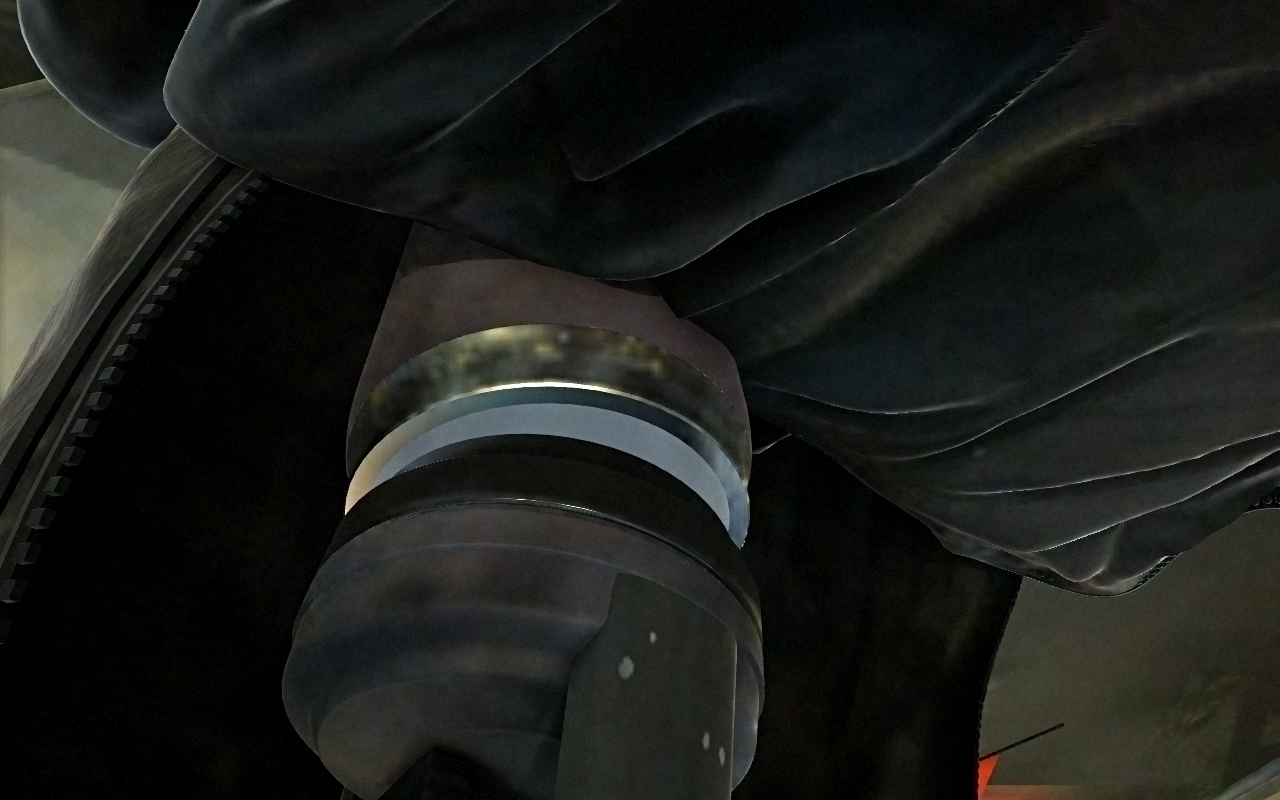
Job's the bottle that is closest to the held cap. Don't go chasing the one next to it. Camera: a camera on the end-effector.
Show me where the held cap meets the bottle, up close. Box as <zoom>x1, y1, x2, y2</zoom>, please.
<zoom>120, 140, 780, 800</zoom>
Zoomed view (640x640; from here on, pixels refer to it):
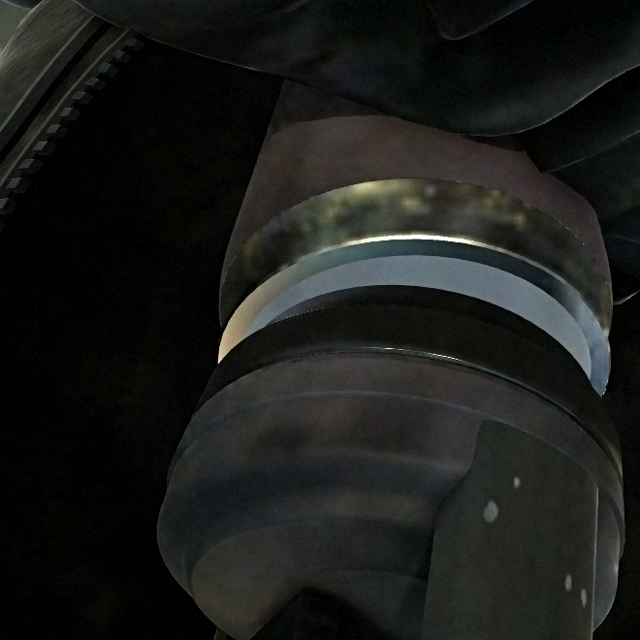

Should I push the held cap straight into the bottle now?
No. Tilt the held cap's rear end 8 degrees right, pivoting on its leading end. Shift the held cap 1 mm to the near side. Then guide it straight in.

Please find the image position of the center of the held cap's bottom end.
(419, 414)

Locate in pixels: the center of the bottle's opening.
(418, 383)

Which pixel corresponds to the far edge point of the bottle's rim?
(416, 477)

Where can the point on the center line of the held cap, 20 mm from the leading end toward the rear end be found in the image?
(401, 508)

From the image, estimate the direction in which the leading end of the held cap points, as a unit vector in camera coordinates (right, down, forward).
[0.07, -0.65, 0.76]

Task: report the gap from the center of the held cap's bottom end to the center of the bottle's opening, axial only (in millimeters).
7

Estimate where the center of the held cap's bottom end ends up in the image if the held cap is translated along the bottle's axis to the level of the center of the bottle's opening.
(420, 385)

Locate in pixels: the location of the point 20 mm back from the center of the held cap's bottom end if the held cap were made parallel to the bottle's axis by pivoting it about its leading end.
(417, 509)
